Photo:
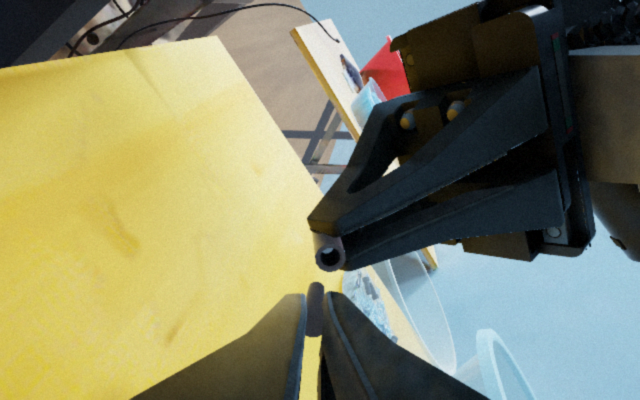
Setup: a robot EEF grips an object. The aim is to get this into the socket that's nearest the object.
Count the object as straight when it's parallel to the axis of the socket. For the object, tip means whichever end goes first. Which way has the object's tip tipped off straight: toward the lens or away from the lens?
Toward the lens, by 5°.
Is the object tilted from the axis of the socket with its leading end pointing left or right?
Right
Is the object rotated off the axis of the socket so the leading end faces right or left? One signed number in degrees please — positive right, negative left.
6
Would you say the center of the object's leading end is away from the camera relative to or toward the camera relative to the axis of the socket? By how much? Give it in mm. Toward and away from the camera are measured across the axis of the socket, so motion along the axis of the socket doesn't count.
Away, 8.0 mm
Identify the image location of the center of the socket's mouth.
(330, 258)
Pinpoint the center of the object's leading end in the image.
(316, 288)
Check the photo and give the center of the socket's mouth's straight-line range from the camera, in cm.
10.8 cm
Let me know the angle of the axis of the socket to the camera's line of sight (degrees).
24°
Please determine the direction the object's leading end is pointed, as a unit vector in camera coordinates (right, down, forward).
[0.05, -0.35, 0.94]
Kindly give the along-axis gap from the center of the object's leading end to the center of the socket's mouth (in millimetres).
1.4 mm
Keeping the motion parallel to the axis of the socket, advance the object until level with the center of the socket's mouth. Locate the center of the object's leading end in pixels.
(316, 286)
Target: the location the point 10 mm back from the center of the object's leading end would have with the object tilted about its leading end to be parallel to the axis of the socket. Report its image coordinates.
(317, 307)
